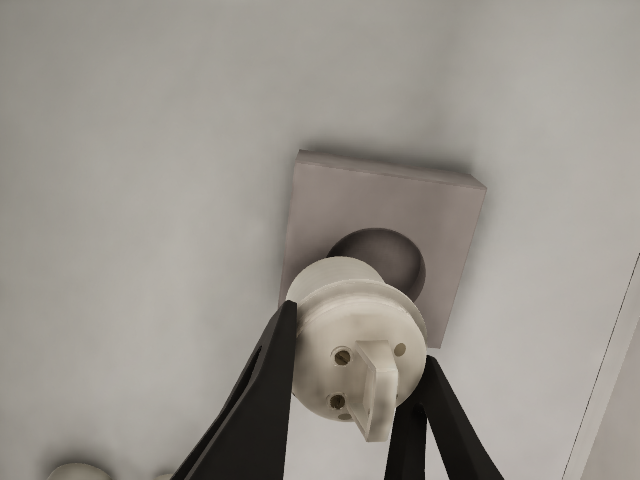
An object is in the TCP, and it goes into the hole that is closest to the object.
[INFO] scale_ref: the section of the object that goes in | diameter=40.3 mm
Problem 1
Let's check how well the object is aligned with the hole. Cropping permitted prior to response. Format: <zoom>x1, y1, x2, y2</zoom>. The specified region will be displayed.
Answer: <zoom>210, 190, 490, 470</zoom>
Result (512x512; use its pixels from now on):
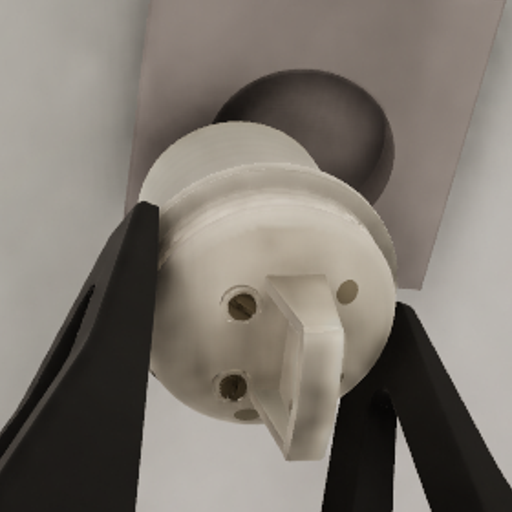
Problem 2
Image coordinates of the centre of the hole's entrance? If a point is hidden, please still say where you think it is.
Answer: [299, 157]
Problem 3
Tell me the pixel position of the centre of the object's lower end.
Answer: [231, 207]
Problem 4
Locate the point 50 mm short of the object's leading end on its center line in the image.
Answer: [285, 360]
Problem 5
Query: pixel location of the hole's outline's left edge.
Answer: [205, 166]
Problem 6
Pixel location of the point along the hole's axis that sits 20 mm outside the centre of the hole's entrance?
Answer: [308, 203]
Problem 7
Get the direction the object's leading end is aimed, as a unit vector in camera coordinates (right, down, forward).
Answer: [-0.13, -0.34, 0.93]
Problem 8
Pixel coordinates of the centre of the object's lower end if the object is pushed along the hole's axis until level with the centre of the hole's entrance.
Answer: [231, 189]
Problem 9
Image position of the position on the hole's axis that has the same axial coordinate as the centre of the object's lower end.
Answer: [302, 174]
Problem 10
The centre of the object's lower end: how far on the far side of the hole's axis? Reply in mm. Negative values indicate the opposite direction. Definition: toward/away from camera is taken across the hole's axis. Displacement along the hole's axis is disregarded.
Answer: 6.2
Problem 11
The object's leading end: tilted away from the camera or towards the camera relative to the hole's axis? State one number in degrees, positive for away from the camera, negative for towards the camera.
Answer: 1
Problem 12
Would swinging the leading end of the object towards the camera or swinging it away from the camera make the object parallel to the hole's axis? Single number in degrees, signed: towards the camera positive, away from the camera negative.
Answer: 1
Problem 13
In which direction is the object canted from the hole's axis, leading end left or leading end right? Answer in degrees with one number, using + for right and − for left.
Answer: -9
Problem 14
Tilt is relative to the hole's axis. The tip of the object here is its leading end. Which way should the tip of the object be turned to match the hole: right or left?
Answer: Right
